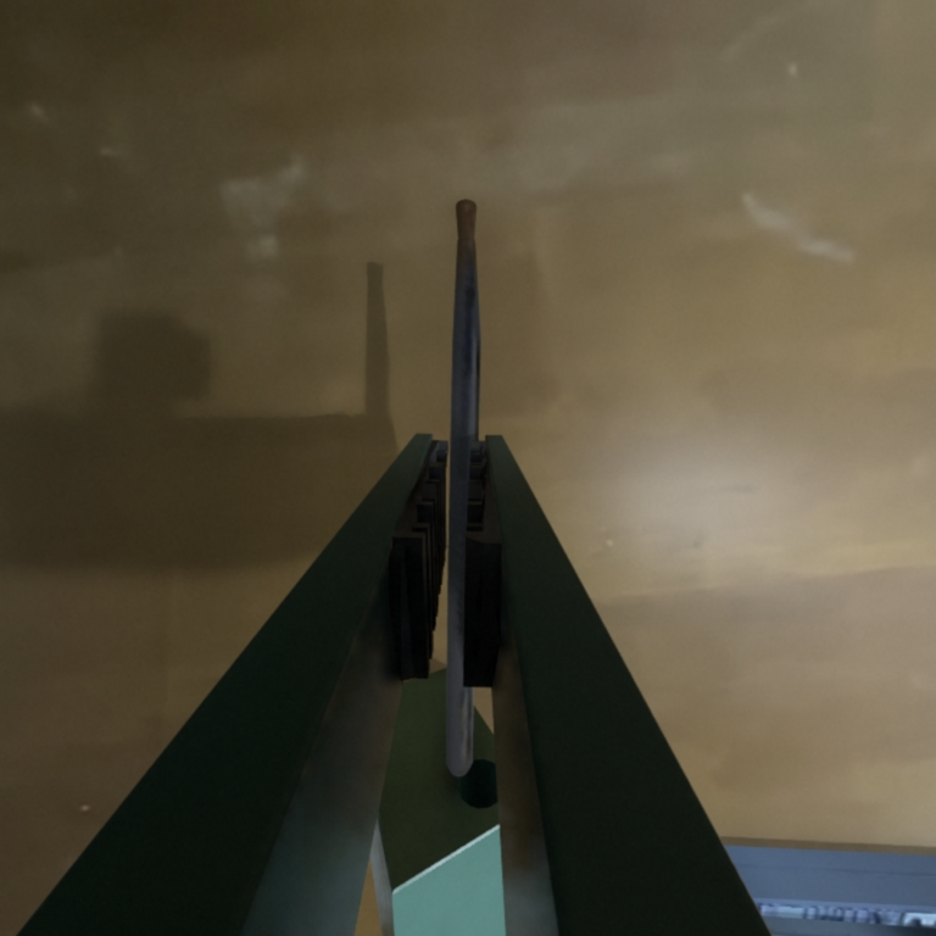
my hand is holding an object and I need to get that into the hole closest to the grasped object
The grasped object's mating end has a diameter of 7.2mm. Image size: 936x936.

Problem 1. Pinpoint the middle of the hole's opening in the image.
[481, 782]
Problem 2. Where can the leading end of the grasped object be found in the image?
[458, 767]
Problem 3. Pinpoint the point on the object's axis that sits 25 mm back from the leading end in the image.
[460, 678]
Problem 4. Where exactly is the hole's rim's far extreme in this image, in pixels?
[479, 759]
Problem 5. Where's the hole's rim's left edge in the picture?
[456, 784]
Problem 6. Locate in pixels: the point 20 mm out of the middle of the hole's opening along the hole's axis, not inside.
[477, 709]
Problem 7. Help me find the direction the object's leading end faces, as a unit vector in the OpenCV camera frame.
[-0.01, 1.00, 0.07]
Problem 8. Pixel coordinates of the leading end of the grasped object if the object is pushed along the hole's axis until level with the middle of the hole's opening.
[459, 773]
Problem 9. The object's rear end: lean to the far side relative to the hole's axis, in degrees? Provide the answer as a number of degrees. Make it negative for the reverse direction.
0
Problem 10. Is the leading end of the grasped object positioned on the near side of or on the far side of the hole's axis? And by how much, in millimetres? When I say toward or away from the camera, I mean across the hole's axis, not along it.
3 mm to the far side
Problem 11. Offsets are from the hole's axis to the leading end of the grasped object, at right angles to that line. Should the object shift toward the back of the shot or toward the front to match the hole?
Toward the front
